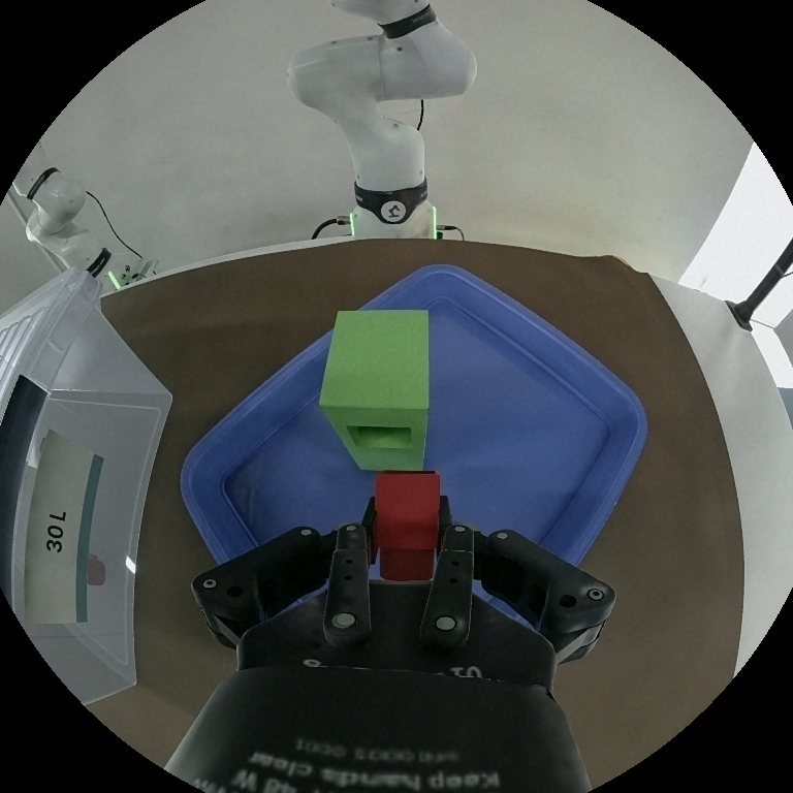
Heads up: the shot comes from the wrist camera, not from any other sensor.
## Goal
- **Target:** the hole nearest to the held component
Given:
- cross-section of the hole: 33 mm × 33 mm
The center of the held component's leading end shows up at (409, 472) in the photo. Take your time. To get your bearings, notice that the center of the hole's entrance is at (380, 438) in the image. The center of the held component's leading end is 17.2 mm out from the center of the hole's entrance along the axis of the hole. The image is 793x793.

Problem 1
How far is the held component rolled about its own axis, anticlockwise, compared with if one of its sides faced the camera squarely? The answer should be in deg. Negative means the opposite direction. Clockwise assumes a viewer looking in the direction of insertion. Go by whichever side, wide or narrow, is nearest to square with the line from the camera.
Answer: 3
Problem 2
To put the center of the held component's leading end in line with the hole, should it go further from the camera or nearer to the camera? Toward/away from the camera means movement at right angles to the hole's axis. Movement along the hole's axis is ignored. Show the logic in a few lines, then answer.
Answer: Leading end at (409, 472), hole at (380, 438)
Gap along the axis ≈ 17.2 mm
Pushed straight in, it lands at (410, 441)
Its miss has a component of 2.0 px further from the camera
Scale that way ≈ 0.61 px/mm
Offset = 2.0 / 0.61 = 3.3 mm
So: Nearer
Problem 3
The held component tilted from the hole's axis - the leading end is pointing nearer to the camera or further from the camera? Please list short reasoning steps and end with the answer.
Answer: If it were straight, the held component would be seen about 76° from end-on
It's seen about 94° from end-on
Its tail end leans 94 - 76 = 18° further from the camera, so its leading end points nearer to the camera
So: Nearer
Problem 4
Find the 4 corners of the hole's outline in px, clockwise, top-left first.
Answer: (345, 425), (411, 427), (411, 448), (356, 446)
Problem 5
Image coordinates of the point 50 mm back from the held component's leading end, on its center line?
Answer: (407, 560)
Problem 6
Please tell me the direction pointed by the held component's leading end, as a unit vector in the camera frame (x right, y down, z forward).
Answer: [0.02, -0.98, 0.18]
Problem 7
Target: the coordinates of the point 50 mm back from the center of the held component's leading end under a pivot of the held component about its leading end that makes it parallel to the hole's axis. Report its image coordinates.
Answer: (404, 566)
